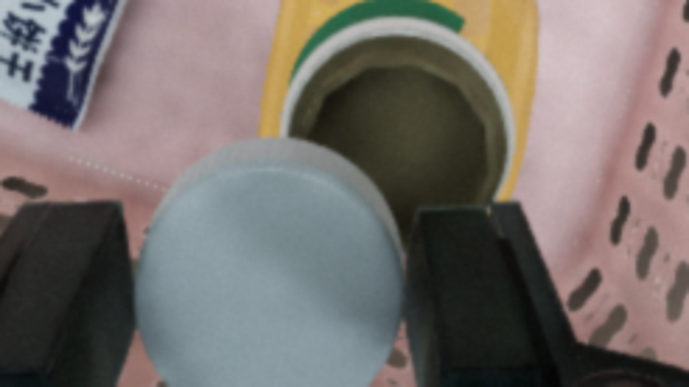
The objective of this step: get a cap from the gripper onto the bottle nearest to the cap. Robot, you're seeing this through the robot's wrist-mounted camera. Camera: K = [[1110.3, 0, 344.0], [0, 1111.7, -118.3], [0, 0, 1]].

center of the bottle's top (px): (397, 156)
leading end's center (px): (273, 266)
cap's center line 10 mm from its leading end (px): (269, 290)
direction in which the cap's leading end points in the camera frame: [-0.02, 0.01, 1.00]
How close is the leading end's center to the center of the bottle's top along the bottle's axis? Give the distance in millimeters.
Hard to tell when looking along the axis: roughly 8 to 28 mm. A side view would help.
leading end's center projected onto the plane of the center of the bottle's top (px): (285, 228)
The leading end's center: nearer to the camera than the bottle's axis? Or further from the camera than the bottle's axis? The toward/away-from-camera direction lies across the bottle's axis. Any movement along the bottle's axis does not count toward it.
further
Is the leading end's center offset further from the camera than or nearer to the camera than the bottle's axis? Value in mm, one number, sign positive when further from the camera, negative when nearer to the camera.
15.6
